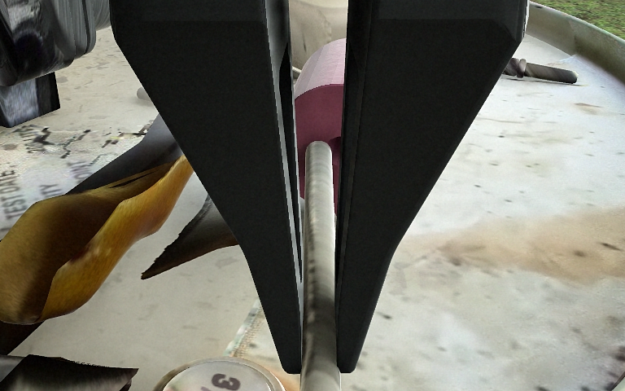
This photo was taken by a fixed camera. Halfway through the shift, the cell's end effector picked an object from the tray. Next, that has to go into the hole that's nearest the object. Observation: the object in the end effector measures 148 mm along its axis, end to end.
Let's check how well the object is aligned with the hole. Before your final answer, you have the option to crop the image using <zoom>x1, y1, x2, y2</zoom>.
<zoom>260, 100, 410, 250</zoom>
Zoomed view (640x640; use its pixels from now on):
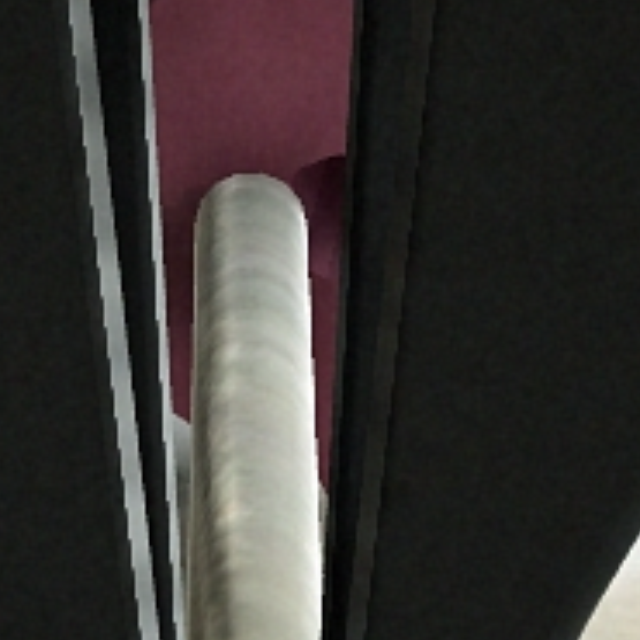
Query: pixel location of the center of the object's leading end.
[251, 212]
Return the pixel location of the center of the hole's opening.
[347, 218]
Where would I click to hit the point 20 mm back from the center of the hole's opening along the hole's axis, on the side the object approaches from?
[316, 348]
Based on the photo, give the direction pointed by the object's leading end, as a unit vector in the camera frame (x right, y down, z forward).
[0.03, -0.53, 0.85]
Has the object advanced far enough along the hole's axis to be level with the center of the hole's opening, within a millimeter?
Yes
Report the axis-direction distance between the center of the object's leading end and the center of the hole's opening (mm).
0.6
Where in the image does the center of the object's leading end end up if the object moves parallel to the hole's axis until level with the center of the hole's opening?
[252, 209]
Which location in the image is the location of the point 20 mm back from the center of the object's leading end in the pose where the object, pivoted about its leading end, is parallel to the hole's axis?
[211, 342]
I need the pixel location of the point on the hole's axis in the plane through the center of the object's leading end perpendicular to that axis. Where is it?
[346, 221]
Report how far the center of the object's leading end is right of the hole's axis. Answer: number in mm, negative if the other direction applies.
-6.5
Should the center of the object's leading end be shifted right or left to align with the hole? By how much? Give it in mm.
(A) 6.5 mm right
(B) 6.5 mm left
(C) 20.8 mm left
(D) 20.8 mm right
A
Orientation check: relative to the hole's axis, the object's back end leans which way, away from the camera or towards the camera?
Away
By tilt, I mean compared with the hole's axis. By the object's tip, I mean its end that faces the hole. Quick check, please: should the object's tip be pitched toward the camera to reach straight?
No
